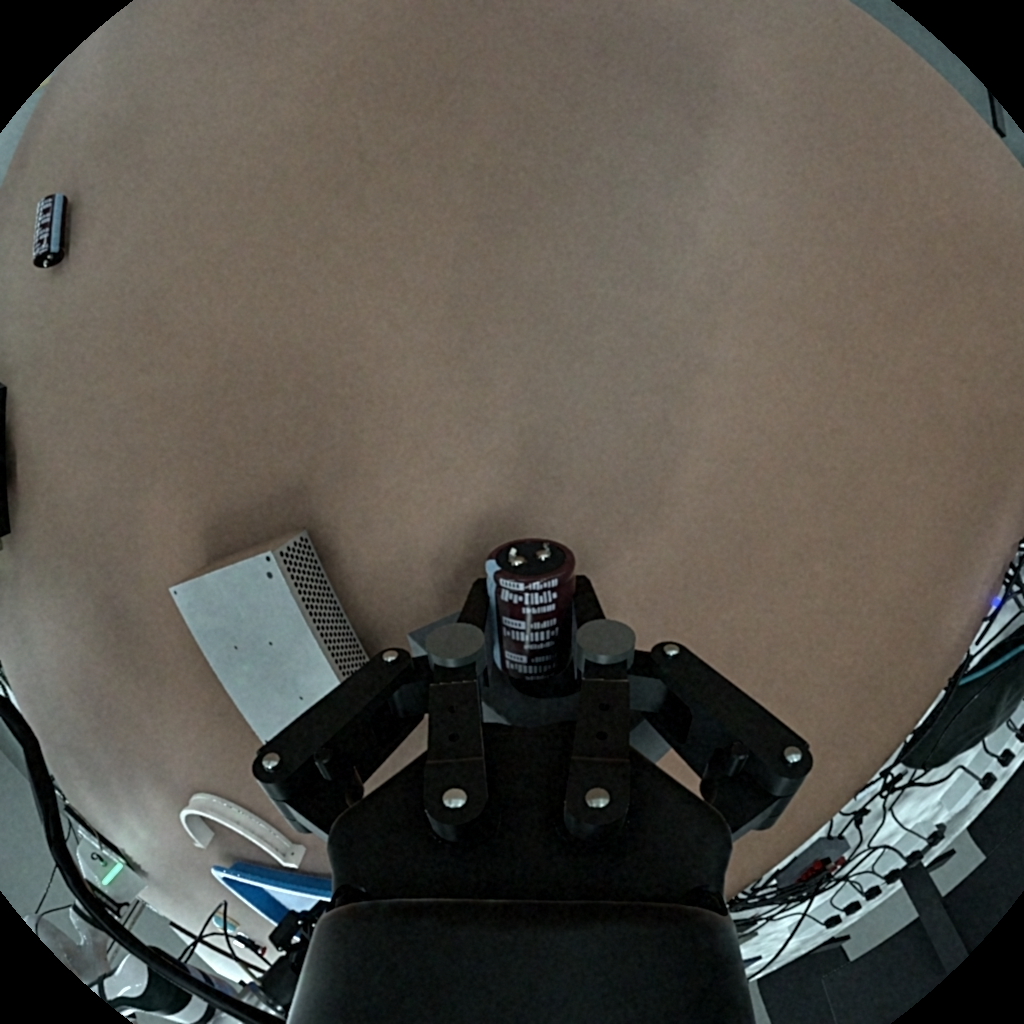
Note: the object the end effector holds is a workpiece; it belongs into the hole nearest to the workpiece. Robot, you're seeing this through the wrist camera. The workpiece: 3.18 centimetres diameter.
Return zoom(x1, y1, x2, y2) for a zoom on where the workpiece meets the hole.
zoom(390, 490, 660, 760)
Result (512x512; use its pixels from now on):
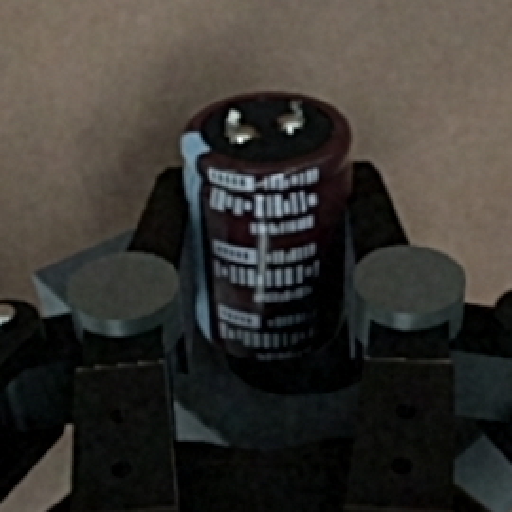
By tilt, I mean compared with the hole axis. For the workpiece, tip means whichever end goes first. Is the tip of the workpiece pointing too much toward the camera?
No
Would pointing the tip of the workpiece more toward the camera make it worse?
No
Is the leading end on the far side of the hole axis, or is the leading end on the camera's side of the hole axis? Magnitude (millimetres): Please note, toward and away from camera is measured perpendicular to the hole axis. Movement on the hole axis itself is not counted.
Far side, 5.2 mm
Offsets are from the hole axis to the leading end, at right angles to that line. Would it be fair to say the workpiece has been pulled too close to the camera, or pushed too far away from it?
pushed
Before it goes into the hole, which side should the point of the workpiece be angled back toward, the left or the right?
It should be angled back toward the right.
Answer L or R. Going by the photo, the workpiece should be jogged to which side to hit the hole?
R
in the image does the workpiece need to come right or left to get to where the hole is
right
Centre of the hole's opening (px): (310, 339)
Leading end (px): (272, 313)
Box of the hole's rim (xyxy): [225, 292, 396, 395]
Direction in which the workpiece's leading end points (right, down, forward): [0.05, 0.92, 0.40]
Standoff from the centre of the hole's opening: 4.8 mm
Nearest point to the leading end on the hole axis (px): (308, 321)
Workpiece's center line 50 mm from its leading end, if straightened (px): (236, 97)
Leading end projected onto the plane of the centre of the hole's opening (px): (275, 331)
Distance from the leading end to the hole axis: 8.9 mm
